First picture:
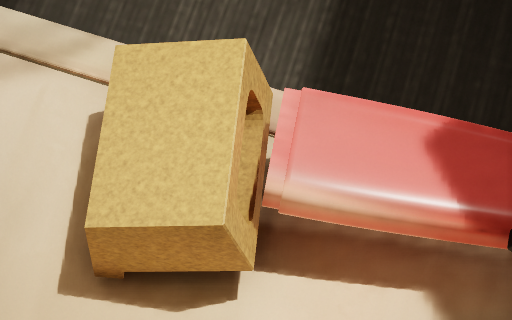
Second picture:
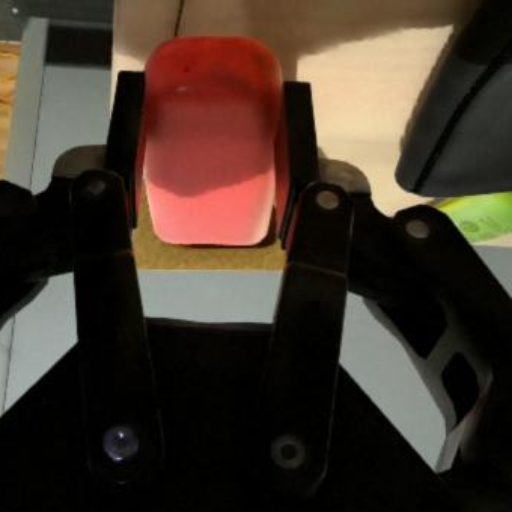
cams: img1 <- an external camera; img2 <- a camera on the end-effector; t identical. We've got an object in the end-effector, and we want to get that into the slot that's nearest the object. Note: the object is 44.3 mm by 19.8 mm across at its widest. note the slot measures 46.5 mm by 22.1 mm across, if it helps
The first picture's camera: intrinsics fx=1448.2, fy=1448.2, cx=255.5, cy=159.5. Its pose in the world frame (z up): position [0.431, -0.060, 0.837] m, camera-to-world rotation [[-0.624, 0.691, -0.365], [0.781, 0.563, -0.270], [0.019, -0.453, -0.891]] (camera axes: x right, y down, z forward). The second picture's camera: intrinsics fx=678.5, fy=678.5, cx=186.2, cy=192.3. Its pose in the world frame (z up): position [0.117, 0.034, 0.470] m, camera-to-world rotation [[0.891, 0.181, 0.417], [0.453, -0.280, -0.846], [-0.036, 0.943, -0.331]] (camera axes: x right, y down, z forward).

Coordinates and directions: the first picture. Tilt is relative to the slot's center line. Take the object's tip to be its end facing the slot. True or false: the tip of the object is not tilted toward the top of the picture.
False
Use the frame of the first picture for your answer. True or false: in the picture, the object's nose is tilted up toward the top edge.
True
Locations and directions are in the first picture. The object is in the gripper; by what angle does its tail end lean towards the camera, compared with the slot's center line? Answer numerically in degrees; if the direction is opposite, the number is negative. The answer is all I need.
-16
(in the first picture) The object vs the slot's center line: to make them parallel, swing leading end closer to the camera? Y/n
No
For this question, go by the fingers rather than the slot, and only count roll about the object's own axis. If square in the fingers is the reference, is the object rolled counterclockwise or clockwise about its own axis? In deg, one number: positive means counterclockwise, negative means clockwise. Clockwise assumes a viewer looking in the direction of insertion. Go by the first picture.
1
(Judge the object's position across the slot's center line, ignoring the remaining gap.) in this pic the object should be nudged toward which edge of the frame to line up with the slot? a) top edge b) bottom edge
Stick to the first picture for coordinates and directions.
b
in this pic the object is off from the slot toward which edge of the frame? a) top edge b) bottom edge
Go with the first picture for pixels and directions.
a
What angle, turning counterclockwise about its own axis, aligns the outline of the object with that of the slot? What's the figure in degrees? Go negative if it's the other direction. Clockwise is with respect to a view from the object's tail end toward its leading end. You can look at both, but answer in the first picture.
0
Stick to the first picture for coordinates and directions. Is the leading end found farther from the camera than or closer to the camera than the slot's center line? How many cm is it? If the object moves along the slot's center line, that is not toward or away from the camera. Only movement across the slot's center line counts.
0.15 cm farther
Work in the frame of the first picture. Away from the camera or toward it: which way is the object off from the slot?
away
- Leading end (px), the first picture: (272, 146)
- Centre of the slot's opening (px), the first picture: (250, 156)
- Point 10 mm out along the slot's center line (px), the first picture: (278, 156)
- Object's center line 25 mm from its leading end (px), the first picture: (343, 159)
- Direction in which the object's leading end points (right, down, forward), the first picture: [-0.98, -0.19, 0.00]
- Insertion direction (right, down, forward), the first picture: [-0.96, 0.03, 0.27]
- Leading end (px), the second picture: (211, 223)
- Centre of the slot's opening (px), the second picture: (221, 223)
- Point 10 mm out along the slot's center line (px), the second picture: (220, 222)
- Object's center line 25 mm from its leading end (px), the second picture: (211, 199)
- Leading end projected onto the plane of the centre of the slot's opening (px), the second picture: (212, 223)
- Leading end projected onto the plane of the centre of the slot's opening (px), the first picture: (251, 146)
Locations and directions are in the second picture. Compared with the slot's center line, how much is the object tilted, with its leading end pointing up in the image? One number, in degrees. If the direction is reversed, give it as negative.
-20
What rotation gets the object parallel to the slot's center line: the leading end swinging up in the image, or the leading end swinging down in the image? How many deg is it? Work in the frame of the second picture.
20 deg up
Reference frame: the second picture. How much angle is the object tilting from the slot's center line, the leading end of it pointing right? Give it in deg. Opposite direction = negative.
-4
